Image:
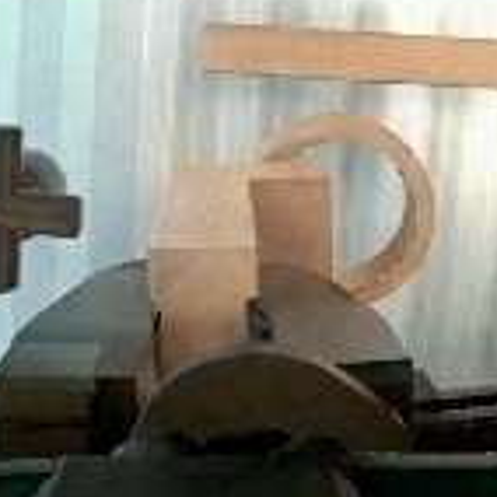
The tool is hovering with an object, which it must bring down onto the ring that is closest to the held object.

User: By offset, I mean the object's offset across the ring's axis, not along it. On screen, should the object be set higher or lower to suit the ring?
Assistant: higher
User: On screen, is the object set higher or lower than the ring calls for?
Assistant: lower
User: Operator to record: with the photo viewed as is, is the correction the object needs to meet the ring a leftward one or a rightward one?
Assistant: Rightward
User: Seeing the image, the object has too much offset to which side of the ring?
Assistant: The left
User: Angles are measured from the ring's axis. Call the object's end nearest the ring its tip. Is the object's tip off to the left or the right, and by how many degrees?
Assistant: The left, 3.7°
